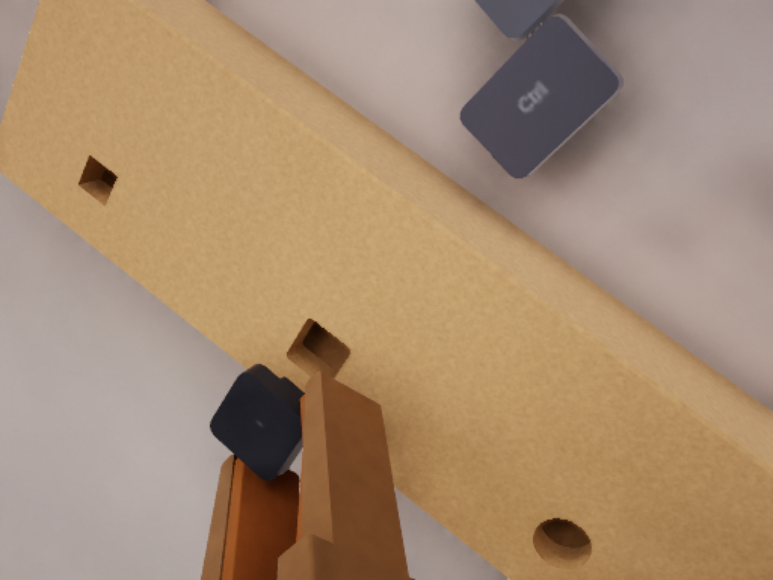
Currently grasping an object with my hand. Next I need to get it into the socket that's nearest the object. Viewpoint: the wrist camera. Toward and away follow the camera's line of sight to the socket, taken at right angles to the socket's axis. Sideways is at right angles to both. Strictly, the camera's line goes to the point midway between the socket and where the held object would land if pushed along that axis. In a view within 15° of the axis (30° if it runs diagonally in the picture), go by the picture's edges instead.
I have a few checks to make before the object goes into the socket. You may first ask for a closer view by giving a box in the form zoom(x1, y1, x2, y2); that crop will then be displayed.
zoom(190, 300, 380, 490)
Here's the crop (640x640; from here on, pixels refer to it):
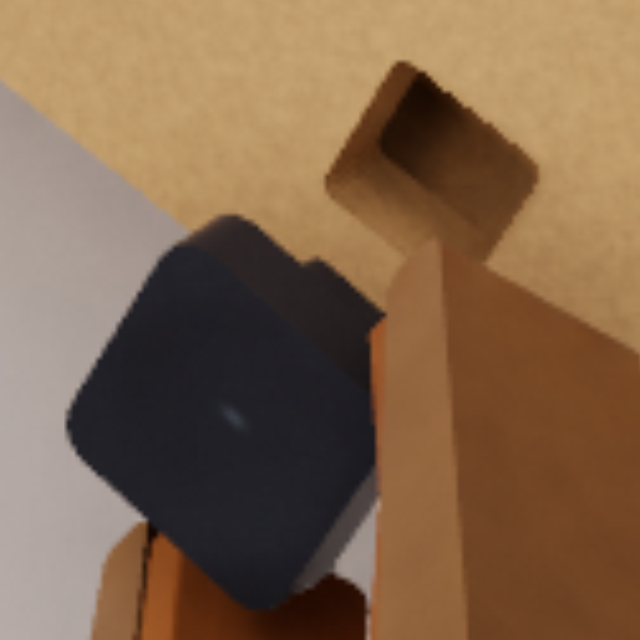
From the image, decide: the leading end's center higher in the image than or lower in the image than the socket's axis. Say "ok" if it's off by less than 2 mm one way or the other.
lower
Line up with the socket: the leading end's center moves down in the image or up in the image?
up
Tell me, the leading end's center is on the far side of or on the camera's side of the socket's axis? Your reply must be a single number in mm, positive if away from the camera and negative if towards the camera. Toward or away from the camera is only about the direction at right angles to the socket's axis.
5
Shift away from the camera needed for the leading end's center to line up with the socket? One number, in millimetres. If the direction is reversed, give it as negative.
-5
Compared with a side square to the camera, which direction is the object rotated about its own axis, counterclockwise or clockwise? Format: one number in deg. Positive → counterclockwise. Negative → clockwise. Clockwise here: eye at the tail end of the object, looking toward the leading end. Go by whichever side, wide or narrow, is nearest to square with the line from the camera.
21
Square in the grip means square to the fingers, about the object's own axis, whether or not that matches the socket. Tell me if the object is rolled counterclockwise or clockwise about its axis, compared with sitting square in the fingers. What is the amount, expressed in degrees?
counterclockwise, 11°
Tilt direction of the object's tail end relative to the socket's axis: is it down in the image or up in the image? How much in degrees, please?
up, 6°
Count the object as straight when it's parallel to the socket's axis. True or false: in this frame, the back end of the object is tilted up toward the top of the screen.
True
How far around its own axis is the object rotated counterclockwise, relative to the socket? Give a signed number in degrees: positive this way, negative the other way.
0
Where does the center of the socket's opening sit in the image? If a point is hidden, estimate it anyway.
(430, 179)
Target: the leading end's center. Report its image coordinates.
(334, 357)
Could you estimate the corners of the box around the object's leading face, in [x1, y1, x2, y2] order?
[242, 251, 429, 463]
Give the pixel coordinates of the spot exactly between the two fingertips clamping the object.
(365, 465)
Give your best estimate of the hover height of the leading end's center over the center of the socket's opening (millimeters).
12 mm
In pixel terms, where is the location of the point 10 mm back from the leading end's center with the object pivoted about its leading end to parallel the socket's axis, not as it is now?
(242, 440)
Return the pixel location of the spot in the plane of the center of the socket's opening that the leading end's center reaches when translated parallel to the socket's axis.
(427, 274)
